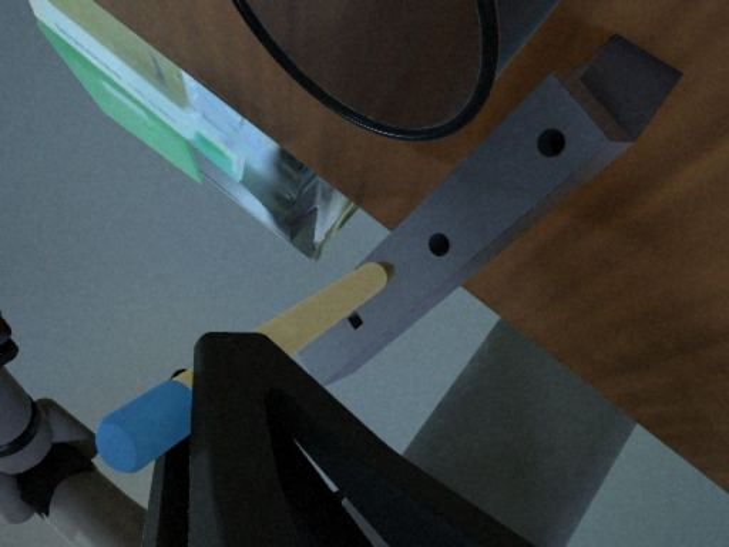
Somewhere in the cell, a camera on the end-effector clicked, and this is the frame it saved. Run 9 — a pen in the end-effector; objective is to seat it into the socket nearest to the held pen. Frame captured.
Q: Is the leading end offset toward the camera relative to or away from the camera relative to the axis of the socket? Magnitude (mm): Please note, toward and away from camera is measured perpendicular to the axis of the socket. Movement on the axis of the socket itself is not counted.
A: away, 1.5 mm
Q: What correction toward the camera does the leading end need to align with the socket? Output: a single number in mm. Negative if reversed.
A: 1.5
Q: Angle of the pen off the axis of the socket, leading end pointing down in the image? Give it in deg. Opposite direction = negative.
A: -8.2
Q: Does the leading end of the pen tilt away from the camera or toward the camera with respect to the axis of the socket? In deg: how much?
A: away, 12.7°
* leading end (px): (392, 266)
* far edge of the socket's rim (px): (428, 247)
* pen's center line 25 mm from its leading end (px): (361, 287)
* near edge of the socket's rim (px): (449, 242)
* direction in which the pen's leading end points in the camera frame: [0.40, -0.25, 0.88]
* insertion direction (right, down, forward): [0.62, -0.16, 0.77]
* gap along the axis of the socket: 28.1 mm
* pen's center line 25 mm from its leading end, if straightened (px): (342, 278)
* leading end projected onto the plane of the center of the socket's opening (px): (437, 254)
